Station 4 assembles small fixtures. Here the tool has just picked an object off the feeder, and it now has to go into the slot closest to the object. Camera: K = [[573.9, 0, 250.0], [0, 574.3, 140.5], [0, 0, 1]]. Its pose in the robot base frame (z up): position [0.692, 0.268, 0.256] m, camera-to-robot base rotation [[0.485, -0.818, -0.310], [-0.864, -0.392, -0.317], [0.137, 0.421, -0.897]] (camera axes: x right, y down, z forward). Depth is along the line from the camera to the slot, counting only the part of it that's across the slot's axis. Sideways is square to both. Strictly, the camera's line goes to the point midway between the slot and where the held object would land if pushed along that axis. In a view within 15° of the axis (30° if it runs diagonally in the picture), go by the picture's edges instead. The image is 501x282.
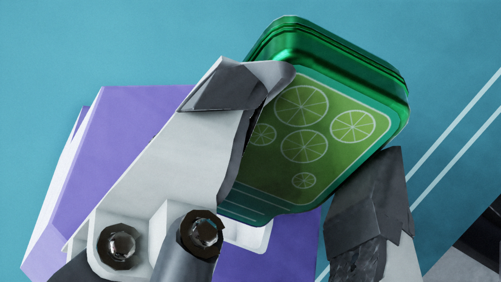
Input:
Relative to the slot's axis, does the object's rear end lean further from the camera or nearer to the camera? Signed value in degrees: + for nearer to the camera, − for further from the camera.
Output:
-10
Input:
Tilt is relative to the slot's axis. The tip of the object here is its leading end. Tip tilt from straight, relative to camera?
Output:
10° toward the camera.
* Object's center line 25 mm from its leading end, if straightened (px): (268, 167)
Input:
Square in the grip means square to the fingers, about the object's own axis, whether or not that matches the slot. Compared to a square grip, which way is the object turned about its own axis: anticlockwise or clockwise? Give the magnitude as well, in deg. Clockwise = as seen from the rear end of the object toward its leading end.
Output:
1° anticlockwise
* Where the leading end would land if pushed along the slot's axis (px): (211, 213)
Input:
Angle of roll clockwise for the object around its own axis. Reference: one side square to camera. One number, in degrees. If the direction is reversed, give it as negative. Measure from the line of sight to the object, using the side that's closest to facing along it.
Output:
-29
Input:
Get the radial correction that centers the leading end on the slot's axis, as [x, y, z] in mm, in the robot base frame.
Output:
[2.4, 2.4, -3.5]
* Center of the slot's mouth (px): (207, 200)
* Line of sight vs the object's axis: 46°
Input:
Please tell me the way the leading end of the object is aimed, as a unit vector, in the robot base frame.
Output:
[-0.93, 0.00, -0.37]
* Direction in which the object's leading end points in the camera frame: [-0.50, 0.60, 0.62]
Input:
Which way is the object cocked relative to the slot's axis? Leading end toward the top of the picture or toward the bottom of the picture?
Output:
Down
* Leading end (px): (228, 199)
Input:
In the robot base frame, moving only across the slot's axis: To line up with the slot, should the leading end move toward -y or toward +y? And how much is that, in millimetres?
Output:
2 mm +y
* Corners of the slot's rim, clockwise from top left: (152, 148), (270, 197), (262, 251), (135, 203)
